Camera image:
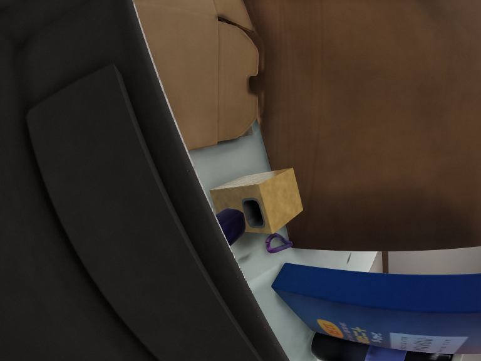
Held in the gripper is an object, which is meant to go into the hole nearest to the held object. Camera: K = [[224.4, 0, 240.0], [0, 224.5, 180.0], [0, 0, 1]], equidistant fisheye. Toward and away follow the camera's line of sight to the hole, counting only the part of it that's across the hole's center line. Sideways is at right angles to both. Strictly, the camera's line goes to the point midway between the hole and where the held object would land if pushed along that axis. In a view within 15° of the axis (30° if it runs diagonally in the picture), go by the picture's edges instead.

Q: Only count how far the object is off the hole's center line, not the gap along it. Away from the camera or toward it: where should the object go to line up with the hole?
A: Away from it
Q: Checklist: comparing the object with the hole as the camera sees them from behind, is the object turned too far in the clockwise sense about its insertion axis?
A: Yes
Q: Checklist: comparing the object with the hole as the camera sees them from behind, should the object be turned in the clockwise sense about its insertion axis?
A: No
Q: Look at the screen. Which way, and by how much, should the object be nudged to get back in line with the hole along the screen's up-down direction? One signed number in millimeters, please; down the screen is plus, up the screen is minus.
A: +2 mm
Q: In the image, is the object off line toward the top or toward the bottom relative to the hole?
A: Toward the top
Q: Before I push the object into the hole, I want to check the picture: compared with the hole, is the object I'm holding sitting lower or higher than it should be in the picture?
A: higher
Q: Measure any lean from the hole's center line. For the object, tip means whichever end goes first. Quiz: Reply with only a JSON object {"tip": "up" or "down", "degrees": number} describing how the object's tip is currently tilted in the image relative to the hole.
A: {"tip": "up", "degrees": 8}
